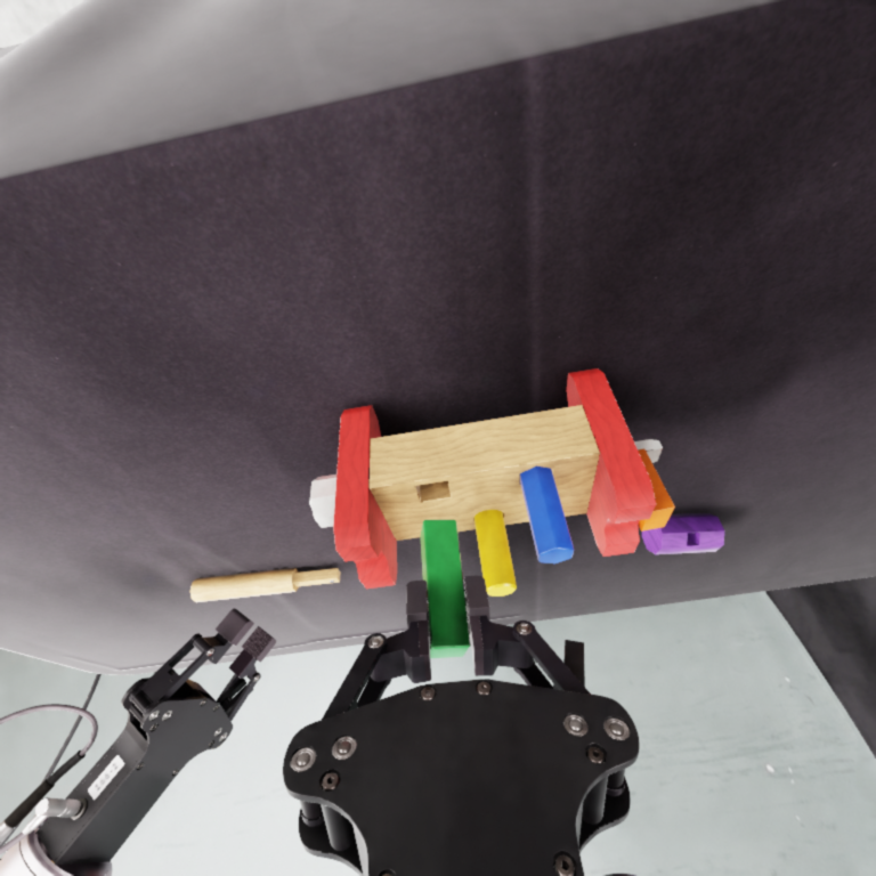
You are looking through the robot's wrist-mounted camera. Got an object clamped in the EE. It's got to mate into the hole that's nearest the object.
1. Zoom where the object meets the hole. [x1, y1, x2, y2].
[310, 410, 570, 670]
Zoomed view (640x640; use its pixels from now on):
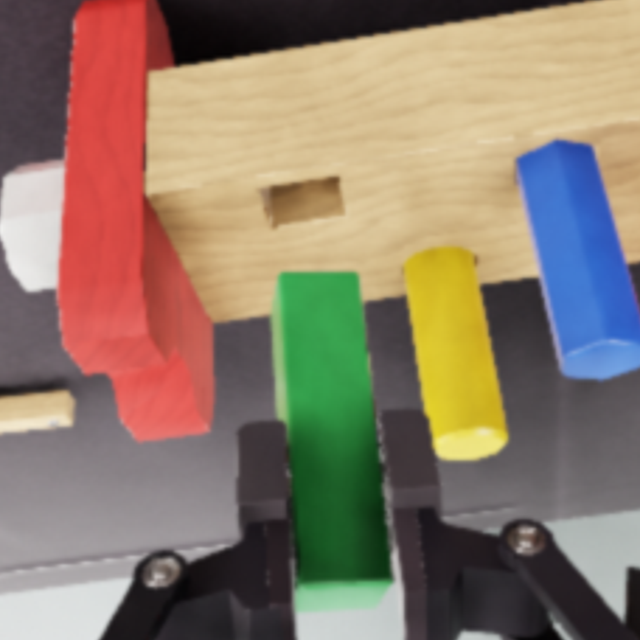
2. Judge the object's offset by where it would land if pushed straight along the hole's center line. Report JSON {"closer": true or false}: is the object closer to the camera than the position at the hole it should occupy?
{"closer": true}
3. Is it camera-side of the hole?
Yes.
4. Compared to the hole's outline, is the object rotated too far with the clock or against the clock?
with
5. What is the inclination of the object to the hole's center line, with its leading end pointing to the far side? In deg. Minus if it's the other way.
+1
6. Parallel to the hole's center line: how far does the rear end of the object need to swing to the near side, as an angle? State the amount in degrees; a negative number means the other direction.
-1
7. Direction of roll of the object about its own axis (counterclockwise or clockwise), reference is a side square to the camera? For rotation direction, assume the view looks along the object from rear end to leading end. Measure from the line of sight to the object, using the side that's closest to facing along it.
clockwise
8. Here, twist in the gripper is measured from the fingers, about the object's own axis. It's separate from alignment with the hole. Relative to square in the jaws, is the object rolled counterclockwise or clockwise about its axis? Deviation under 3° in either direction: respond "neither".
clockwise
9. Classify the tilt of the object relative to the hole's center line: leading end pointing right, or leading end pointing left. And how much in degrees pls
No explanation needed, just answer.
0°
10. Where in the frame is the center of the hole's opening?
(303, 203)
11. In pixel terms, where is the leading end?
(313, 288)
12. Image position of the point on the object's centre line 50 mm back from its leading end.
(339, 572)
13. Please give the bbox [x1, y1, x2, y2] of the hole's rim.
[257, 176, 347, 228]
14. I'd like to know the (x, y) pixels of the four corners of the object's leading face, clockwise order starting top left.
(277, 268), (360, 268), (347, 307), (269, 308)
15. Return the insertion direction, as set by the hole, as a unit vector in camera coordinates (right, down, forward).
[-0.08, -0.78, 0.62]
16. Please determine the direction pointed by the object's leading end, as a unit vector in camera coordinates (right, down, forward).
[-0.08, -0.77, 0.63]
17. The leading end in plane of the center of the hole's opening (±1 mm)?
no
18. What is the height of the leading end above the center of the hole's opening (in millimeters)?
20 mm
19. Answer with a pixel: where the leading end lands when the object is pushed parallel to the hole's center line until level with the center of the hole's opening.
(305, 196)
